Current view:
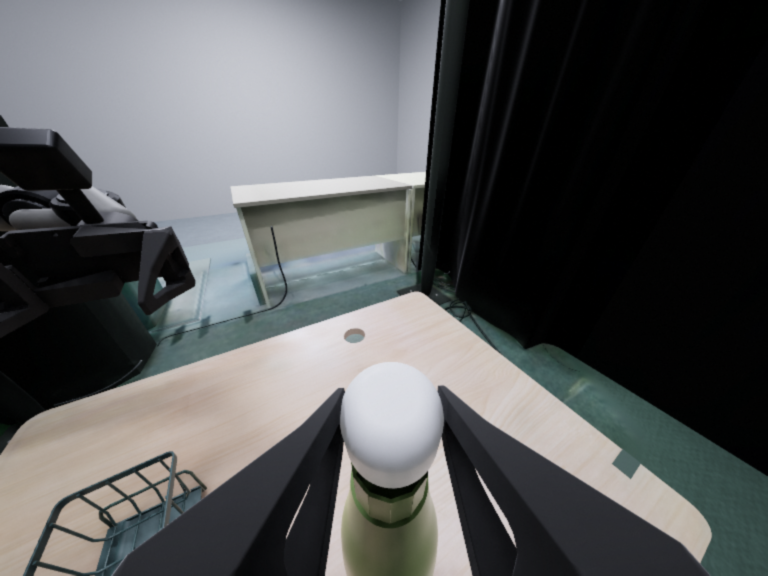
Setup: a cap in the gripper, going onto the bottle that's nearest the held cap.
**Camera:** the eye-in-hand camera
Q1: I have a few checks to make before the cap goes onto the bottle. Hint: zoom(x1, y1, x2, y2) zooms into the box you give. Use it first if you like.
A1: zoom(290, 360, 470, 540)
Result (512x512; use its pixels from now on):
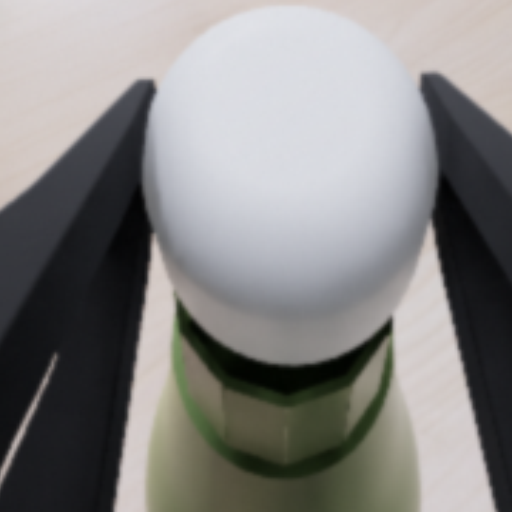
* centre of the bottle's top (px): (283, 261)
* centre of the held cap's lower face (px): (288, 199)
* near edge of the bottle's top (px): (279, 407)
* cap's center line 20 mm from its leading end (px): (289, 142)
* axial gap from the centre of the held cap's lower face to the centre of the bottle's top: 8.9 mm
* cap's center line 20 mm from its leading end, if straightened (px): (291, 127)
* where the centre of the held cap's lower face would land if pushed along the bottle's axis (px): (288, 227)
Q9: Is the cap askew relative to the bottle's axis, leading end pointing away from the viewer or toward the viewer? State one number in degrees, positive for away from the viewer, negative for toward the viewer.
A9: 6
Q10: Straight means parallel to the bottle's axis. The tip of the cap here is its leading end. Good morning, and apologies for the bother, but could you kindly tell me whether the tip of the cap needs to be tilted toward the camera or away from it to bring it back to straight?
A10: Toward
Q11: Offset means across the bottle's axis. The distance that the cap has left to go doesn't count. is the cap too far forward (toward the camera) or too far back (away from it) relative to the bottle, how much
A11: too far back, 5.4 mm
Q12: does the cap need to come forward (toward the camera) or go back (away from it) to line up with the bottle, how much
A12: forward, 5.4 mm
